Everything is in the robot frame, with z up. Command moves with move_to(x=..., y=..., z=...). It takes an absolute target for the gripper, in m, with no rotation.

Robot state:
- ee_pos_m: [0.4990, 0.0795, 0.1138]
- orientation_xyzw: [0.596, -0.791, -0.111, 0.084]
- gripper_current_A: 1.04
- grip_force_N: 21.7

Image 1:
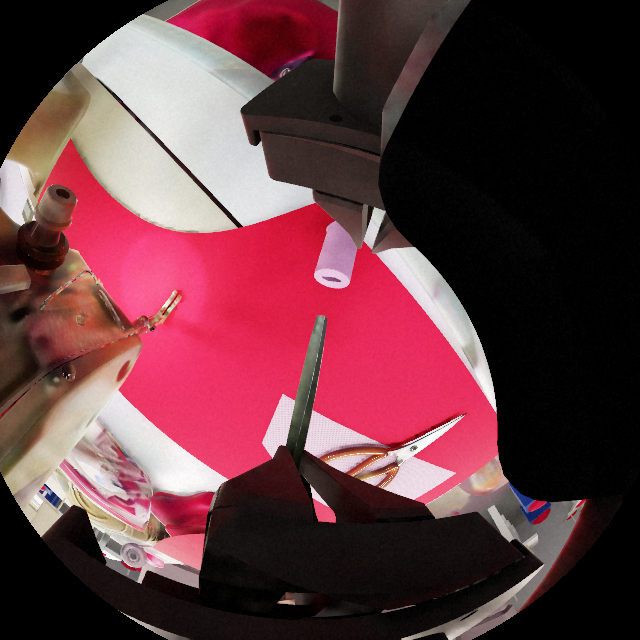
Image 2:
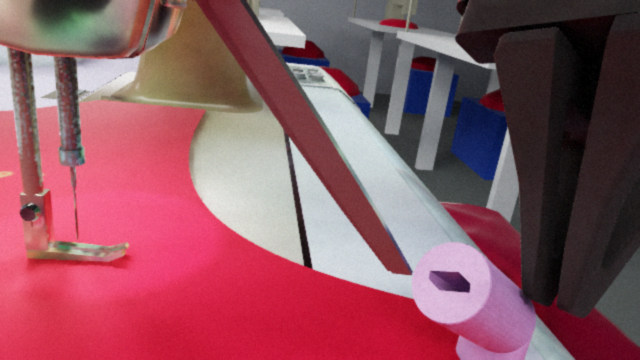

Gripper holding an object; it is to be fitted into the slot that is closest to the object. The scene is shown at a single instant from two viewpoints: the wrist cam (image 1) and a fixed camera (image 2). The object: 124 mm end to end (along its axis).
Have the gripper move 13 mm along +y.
move_to(x=0.4990, y=0.0925, z=0.1138)
